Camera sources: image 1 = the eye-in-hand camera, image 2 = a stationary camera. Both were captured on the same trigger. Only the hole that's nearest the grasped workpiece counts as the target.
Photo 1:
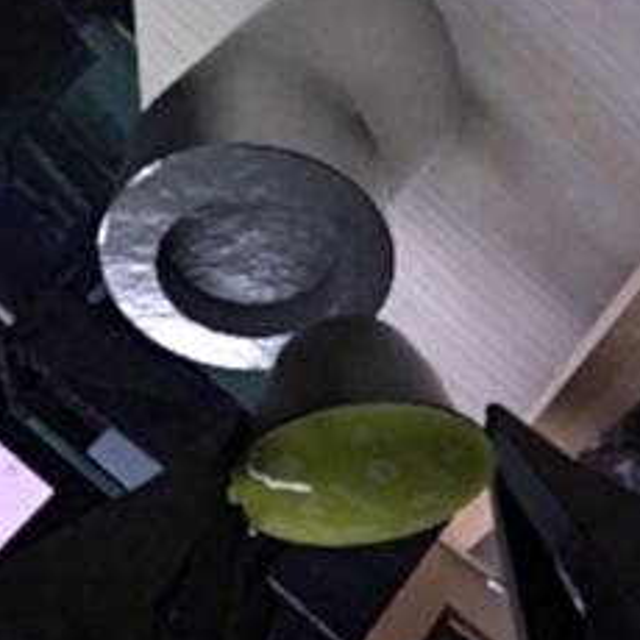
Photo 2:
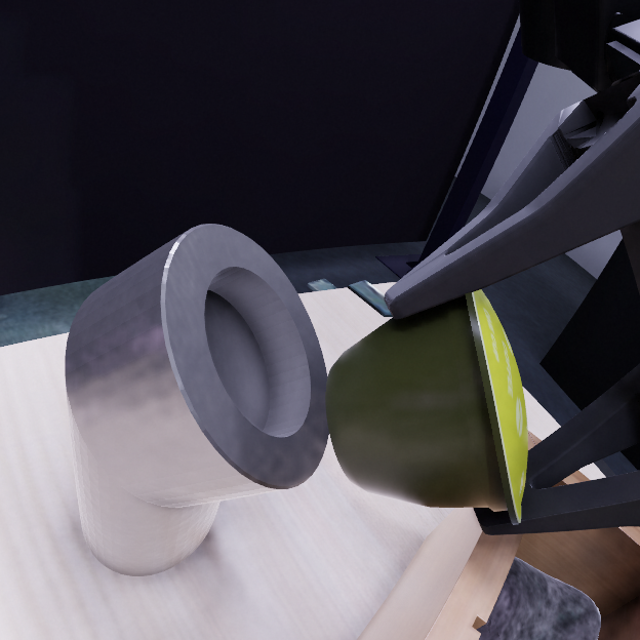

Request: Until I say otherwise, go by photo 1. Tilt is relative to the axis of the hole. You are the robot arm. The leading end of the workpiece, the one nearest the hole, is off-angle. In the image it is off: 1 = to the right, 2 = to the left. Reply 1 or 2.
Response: 2
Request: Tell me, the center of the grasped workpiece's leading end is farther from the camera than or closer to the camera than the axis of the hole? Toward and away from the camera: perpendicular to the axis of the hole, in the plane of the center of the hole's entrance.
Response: Farther
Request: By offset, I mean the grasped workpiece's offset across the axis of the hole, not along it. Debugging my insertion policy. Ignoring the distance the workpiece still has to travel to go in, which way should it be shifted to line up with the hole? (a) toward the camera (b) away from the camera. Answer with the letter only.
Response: a
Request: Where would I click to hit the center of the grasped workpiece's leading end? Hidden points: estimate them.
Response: x=342, y=354
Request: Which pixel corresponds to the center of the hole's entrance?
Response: x=249, y=276
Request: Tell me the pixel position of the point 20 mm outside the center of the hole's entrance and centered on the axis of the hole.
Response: x=245, y=336
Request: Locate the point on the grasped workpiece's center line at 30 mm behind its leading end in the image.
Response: x=358, y=463
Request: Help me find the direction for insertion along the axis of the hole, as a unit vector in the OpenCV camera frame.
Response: [-0.01, -0.76, 0.65]
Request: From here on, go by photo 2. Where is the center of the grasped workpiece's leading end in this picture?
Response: x=349, y=424
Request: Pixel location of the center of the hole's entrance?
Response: x=264, y=349
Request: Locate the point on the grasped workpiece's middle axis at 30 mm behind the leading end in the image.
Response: x=479, y=398
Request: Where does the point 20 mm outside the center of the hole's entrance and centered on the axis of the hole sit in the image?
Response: x=334, y=323
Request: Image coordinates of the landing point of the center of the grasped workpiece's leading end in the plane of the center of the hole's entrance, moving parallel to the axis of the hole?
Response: x=284, y=440
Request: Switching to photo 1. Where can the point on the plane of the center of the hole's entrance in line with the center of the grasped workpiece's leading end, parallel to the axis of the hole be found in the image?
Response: x=339, y=301
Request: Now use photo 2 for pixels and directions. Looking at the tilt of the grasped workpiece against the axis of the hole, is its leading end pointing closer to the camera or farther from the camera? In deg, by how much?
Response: Closer, 0.8°
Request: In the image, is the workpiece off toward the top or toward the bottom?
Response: Bottom
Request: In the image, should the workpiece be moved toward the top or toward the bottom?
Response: Top
